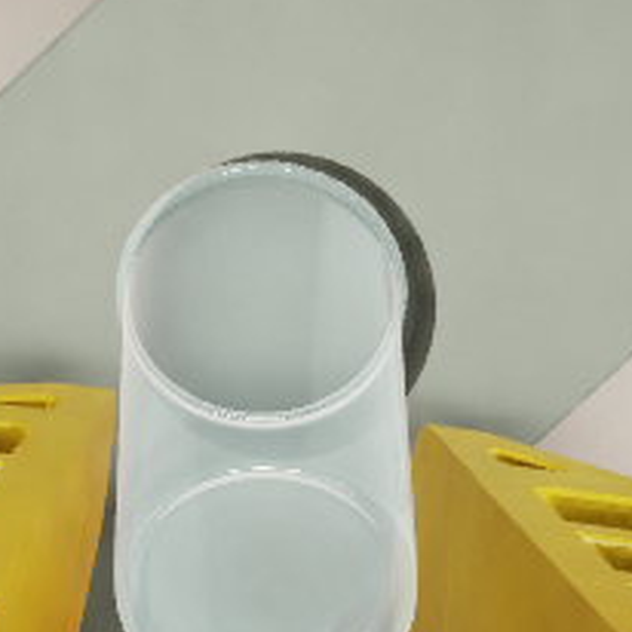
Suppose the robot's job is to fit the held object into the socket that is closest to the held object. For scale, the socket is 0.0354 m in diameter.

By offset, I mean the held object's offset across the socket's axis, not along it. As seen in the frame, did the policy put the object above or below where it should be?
Above
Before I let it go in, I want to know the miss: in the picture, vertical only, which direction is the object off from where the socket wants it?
Up
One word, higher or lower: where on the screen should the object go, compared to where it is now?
lower
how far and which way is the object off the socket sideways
2.2 mm left
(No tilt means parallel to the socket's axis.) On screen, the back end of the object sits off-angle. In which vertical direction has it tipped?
Down
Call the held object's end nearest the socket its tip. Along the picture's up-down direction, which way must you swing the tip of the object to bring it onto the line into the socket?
Downward
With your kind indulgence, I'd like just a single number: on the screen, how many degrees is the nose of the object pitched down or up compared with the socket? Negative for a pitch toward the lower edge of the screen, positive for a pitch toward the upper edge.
+23.0°
